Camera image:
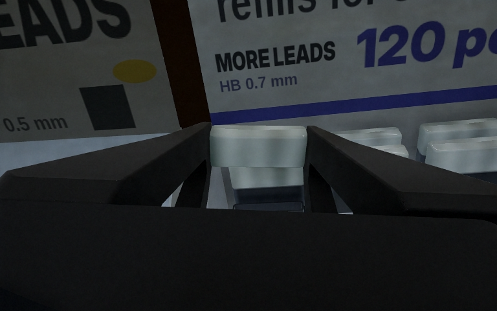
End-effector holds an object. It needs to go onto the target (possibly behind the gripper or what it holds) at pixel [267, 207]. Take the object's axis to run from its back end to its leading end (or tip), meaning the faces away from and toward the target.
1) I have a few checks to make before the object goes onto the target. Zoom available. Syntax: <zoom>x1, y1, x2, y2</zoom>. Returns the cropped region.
<zoom>170, 60, 420, 310</zoom>
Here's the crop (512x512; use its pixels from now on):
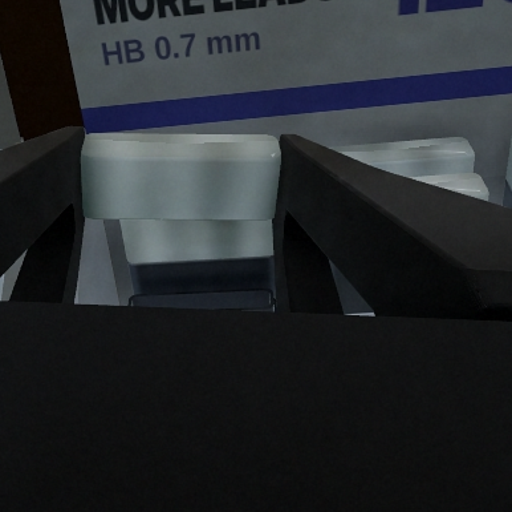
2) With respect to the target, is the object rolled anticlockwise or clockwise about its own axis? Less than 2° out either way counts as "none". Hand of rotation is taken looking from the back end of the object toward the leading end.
anticlockwise
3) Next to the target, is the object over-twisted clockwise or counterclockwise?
counterclockwise
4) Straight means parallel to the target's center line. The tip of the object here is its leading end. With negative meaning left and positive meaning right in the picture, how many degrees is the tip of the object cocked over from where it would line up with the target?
-7°
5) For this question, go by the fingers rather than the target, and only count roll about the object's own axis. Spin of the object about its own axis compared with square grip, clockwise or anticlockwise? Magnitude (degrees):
anticlockwise, 2°
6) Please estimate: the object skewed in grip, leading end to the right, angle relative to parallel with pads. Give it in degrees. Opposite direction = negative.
1
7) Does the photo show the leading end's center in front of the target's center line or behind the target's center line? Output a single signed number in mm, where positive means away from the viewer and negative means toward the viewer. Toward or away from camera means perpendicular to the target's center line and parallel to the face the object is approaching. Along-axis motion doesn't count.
-15
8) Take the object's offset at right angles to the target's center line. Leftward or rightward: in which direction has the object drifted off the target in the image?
Leftward
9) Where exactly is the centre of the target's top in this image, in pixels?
(200, 301)
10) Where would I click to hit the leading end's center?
(178, 207)
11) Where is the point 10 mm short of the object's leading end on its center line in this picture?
(180, 154)
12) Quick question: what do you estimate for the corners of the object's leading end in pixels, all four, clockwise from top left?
(84, 192), (271, 194), (277, 221), (80, 220)
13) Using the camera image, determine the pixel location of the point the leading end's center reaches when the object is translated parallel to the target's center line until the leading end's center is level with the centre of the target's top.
(196, 355)
